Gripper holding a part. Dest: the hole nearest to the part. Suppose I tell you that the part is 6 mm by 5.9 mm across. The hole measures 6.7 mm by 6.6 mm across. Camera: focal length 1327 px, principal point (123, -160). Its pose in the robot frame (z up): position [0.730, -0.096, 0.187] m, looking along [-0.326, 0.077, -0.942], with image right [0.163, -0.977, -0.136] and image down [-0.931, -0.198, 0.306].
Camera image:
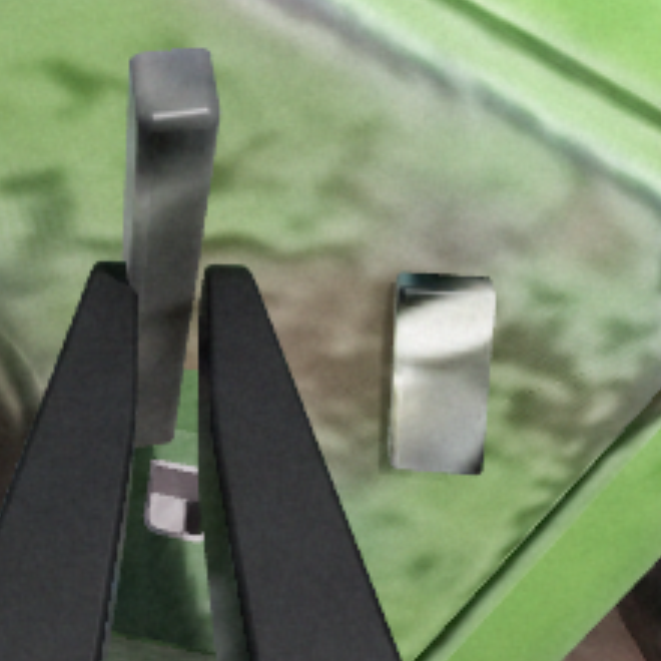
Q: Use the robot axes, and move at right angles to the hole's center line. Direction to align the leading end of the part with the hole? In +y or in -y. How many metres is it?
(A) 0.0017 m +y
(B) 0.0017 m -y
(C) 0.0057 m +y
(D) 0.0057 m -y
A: D
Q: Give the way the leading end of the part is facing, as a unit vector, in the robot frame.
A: [-0.86, -0.06, -0.51]
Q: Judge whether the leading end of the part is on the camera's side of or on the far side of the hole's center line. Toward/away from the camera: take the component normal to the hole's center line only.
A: Far side
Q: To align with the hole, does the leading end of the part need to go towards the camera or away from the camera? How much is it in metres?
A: Towards, 0.0042 m
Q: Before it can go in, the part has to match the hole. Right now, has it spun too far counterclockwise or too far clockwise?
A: counterclockwise
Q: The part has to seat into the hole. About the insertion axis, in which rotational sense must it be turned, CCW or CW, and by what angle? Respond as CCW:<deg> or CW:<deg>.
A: CW:15
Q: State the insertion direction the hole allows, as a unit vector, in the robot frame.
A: [-0.86, 0.00, -0.50]
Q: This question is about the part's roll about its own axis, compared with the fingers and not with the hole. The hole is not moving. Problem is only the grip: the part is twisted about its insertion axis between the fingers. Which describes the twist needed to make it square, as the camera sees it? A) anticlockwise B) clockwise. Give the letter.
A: B
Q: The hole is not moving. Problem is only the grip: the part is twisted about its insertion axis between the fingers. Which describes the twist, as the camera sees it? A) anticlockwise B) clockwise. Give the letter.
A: A
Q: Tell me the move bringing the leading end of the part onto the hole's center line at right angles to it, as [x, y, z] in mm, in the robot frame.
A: [-2.5, -5.7, 4.3]
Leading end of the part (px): (146, 421)
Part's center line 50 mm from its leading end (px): (163, 229)
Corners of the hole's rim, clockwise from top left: (155, 464), (213, 476), (206, 538), (147, 526)
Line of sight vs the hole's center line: 16°
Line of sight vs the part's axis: 17°
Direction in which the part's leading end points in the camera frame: [-0.02, 0.65, 0.76]
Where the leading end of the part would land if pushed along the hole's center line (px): (140, 443)
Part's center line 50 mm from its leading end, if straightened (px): (197, 230)
